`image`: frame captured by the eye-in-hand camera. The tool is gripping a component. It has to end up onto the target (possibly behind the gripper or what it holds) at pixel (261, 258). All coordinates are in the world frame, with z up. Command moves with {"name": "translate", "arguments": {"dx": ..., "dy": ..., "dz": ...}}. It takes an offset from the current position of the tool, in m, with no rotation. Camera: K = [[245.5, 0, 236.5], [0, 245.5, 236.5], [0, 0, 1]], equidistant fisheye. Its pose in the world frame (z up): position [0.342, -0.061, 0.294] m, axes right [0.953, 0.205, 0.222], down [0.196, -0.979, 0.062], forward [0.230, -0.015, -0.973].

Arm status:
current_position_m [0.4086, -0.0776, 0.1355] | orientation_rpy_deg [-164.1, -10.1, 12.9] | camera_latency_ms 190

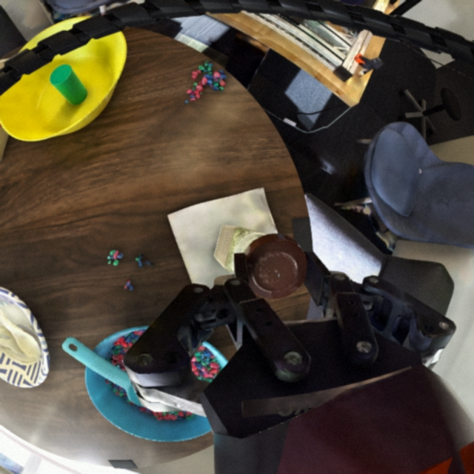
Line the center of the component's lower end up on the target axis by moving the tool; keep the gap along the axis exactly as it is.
{"name": "translate", "arguments": {"dx": -0.0002, "dy": 0.0001, "dz": 0.0000}}
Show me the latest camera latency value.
190 ms
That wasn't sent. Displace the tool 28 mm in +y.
{"name": "translate", "arguments": {"dx": 0.0000, "dy": 0.0280, "dz": 0.0000}}
